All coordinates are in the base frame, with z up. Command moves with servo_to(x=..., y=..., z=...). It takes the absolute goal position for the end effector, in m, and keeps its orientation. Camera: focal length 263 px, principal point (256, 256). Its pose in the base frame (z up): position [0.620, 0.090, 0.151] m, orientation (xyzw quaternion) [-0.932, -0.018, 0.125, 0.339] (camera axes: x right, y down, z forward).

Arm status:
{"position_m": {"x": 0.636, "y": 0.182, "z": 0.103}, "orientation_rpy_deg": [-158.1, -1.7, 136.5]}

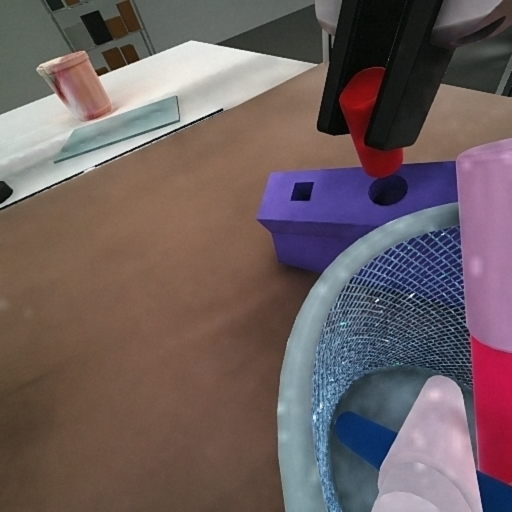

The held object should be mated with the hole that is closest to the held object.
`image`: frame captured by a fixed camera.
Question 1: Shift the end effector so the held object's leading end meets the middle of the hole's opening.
servo_to(x=0.641, y=0.186, z=0.086)
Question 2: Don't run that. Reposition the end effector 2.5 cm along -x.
servo_to(x=0.611, y=0.182, z=0.103)
